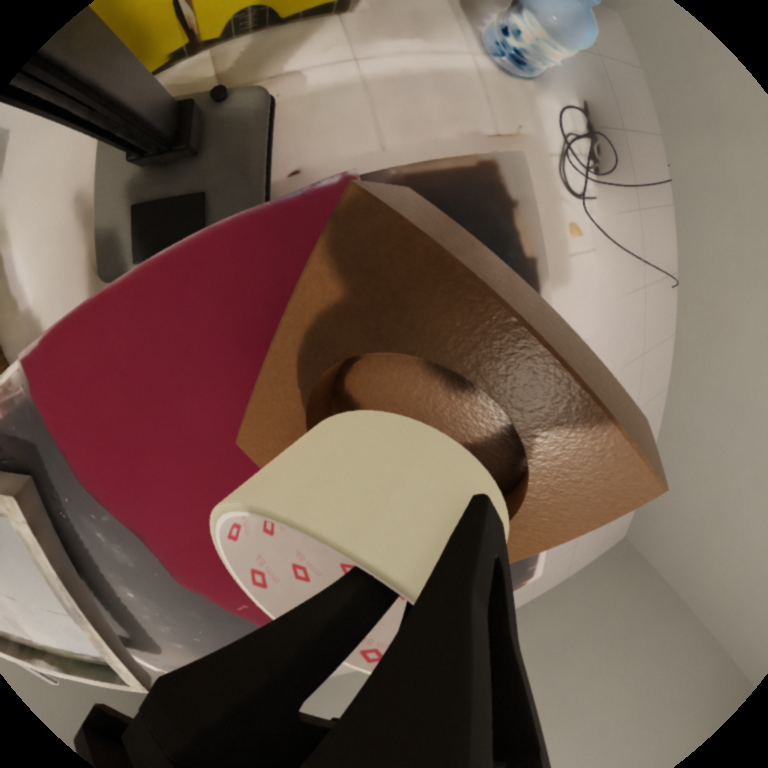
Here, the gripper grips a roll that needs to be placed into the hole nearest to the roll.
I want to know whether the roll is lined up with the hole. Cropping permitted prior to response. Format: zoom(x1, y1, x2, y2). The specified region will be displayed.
zoom(250, 220, 610, 580)
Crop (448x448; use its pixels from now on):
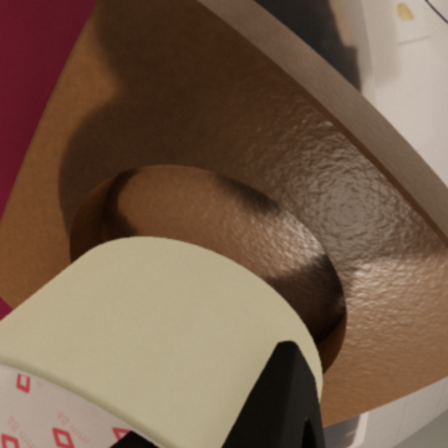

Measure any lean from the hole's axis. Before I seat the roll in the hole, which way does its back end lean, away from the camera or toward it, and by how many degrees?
Toward the camera, by 6 degrees.

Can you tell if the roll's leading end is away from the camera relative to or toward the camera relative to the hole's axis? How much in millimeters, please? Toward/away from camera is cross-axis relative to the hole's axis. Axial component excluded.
away, 11.7 mm

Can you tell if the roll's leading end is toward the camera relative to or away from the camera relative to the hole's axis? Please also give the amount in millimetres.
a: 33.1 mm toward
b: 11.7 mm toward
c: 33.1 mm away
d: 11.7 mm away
d

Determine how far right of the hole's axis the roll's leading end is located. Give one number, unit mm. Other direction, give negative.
5.1

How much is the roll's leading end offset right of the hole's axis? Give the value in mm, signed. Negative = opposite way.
5.1
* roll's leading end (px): (177, 365)
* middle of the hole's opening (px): (193, 306)
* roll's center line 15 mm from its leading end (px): (154, 400)
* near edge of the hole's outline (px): (256, 189)
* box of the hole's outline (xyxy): [70, 164, 346, 401]
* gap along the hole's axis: 13.1 mm
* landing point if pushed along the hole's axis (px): (194, 335)
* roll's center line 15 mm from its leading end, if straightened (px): (153, 403)
